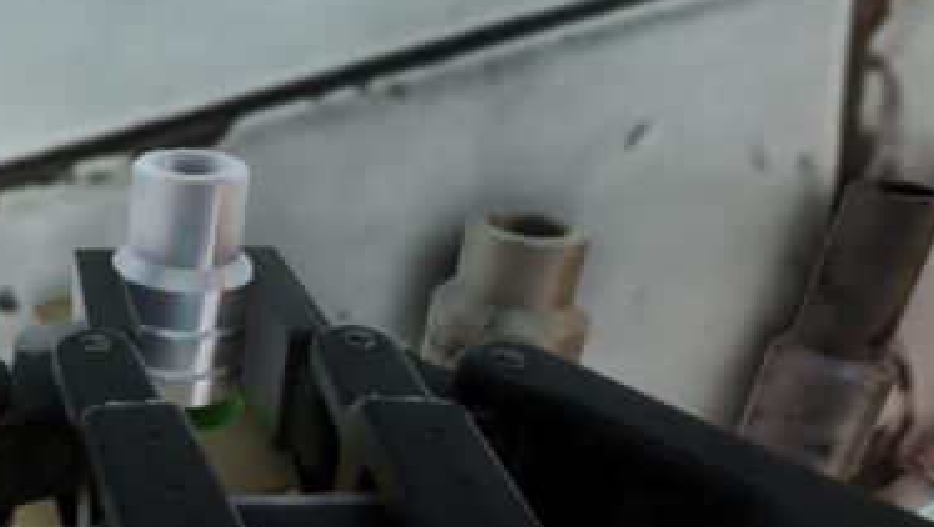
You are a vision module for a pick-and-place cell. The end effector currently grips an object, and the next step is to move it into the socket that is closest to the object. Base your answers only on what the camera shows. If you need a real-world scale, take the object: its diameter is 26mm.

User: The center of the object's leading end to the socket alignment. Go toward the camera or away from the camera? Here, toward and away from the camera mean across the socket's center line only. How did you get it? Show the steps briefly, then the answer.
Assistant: Leading end at (173, 374), socket at (169, 393)
Gap along the axis ≈ 2.5 mm
Pushed straight in, it lands at (172, 386)
Its miss has a component of 7.3 px away from the camera
Scale that way ≈ 2.61 px/mm
Offset = 7.3 / 2.61 = 2.8 mm
Final answer: Toward
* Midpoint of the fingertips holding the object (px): (170, 293)
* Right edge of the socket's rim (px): (241, 399)
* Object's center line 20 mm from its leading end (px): (181, 279)
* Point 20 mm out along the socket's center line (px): (176, 298)
